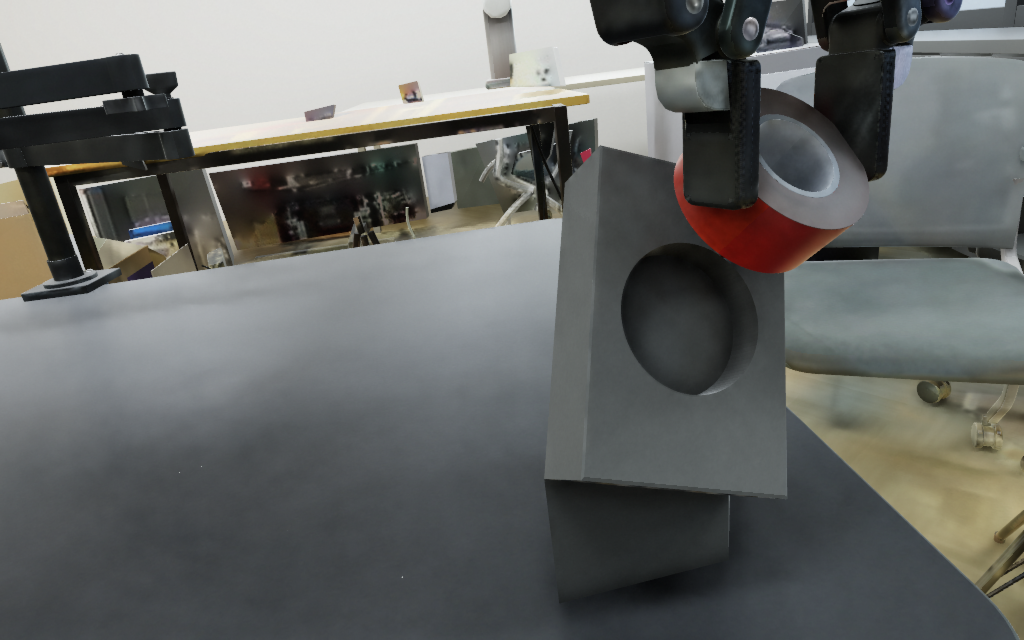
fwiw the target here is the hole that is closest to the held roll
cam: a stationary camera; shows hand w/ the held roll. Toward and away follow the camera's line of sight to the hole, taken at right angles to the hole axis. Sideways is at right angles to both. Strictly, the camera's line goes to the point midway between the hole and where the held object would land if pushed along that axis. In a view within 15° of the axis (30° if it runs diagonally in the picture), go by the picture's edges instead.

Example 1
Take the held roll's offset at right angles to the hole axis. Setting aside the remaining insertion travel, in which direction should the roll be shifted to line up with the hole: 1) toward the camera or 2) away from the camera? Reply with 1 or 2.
1
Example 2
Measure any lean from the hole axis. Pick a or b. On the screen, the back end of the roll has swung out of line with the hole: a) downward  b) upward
b
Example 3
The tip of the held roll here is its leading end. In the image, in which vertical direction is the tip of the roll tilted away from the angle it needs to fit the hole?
Down
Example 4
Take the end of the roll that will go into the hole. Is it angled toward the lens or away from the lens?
Toward the lens
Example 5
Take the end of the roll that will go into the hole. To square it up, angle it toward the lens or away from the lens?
Away from the lens
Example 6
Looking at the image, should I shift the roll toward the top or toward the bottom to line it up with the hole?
Shift it toward the bottom of the image.
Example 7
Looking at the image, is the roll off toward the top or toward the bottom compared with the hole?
It's off toward the top of the image.
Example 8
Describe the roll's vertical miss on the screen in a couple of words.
Too far up
